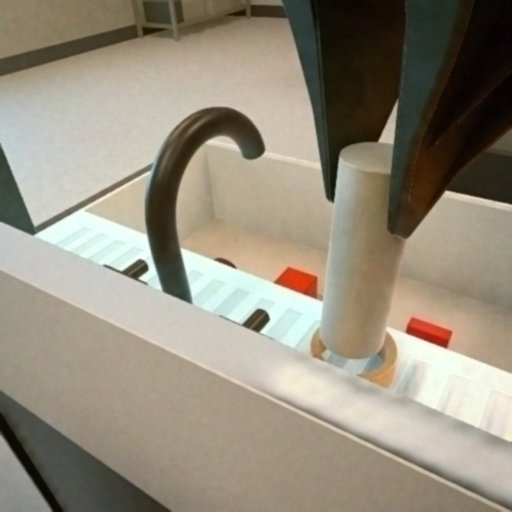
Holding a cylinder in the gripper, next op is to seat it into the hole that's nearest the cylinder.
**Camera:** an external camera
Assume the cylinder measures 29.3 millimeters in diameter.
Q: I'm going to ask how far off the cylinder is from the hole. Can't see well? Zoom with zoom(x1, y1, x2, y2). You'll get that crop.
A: zoom(220, 120, 510, 410)
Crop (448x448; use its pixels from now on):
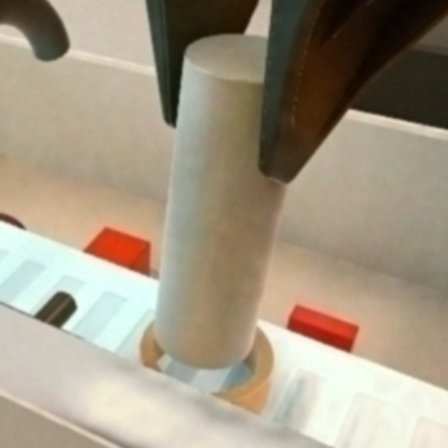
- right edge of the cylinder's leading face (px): [252, 342]
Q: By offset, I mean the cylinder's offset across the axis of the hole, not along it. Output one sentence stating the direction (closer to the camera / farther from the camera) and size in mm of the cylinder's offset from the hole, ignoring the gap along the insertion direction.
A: The cylinder is 1.1 mm closer to the camera.
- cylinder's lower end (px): [202, 334]
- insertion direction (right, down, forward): [0.06, 0.81, 0.59]
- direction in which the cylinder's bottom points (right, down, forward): [-0.01, 0.83, 0.56]
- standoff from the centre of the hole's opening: 7.4 mm
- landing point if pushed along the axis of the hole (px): [200, 351]
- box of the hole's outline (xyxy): [152, 312, 260, 391]
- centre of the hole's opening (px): [205, 349]
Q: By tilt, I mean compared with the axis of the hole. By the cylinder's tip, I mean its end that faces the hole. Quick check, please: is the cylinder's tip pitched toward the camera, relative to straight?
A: Yes
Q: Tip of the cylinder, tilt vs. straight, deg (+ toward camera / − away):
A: 3°
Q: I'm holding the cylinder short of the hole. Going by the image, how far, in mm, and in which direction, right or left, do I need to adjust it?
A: 1.4 mm, right
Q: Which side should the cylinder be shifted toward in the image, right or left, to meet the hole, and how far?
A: Right, 1.4 mm
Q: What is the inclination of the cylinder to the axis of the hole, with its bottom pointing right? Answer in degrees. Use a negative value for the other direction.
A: -3
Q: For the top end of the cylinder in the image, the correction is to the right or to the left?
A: left
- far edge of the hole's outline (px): [209, 312]
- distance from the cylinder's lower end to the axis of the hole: 1.8 mm
